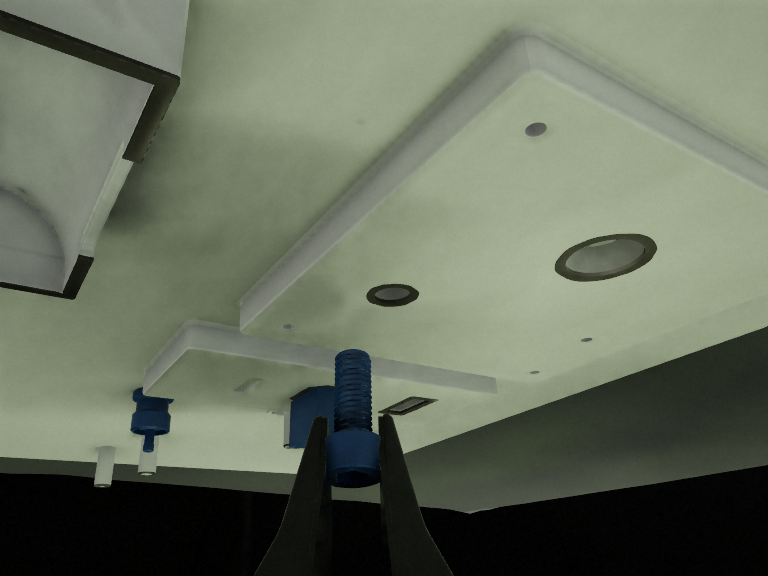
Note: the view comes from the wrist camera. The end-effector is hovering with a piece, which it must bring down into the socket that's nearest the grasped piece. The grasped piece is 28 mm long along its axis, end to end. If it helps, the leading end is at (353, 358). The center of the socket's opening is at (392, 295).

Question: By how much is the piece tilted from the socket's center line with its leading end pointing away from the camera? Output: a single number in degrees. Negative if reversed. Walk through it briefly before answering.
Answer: If it were straight, the piece would be seen about 70° from end-on
It's seen about 60° from end-on
Its tail end leans 70 - 60 = 10° closer to the camera, so its leading end points farther from the camera
=> +10

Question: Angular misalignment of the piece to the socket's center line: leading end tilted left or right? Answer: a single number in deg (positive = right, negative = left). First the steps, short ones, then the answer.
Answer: Leading end at (353, 358)
20 mm back along its center line: (353, 440)
If it were straight, that would be at (355, 445)
The difference has a component of 1.6 px left
At about 4.66 px/mm, that's 1.6 / 4.66 = 0.3 mm
Its tail end leans asin(0.3 / 20) = 1° that way, so its leading end points right
=> +1

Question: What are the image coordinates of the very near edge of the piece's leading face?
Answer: (352, 349)

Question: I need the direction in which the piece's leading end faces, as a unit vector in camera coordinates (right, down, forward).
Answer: [-0.03, -0.80, 0.59]

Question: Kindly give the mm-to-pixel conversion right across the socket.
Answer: 4.1

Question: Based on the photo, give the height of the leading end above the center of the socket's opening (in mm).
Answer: 15.3 mm

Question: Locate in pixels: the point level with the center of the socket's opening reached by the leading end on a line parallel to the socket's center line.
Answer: (351, 298)

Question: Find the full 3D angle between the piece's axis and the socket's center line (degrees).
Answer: 10°
